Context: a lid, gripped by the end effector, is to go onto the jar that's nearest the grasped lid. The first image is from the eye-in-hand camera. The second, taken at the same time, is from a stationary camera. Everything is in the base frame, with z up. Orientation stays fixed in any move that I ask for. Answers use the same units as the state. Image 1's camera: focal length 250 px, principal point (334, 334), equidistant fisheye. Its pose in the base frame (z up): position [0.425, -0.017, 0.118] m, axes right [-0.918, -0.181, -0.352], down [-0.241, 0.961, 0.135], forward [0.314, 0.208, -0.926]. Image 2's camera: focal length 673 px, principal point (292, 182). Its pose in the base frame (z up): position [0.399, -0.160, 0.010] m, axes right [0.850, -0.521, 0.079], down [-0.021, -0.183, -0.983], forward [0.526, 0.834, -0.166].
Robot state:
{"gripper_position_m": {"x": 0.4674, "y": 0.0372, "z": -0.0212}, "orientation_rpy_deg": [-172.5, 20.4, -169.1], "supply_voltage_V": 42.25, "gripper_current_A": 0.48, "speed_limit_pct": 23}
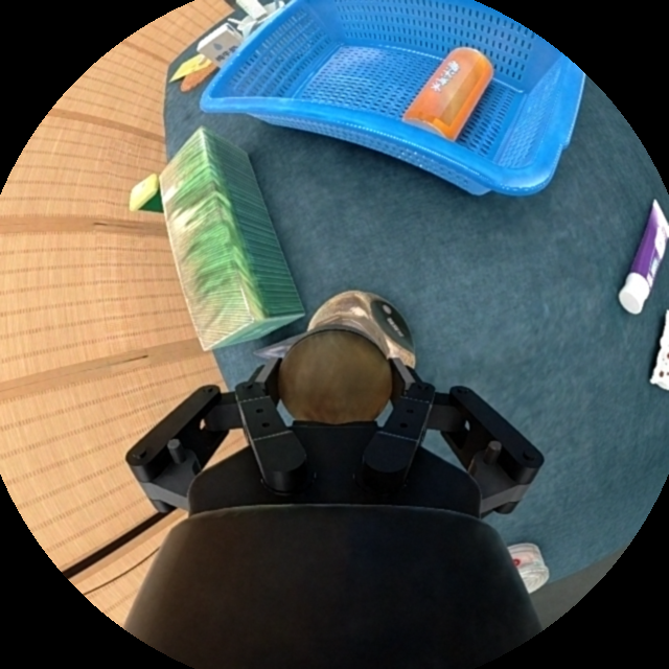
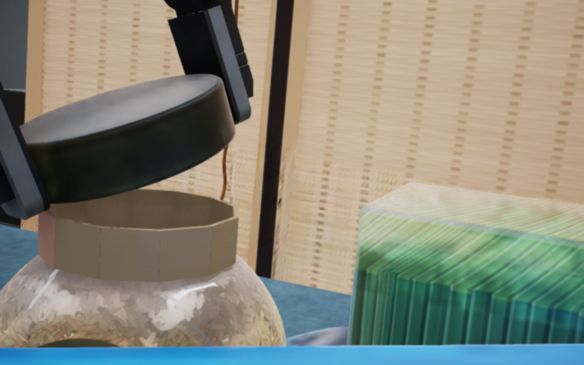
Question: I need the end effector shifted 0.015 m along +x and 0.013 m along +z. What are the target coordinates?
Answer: {"x": 0.4824, "y": 0.0372, "z": -0.0082}
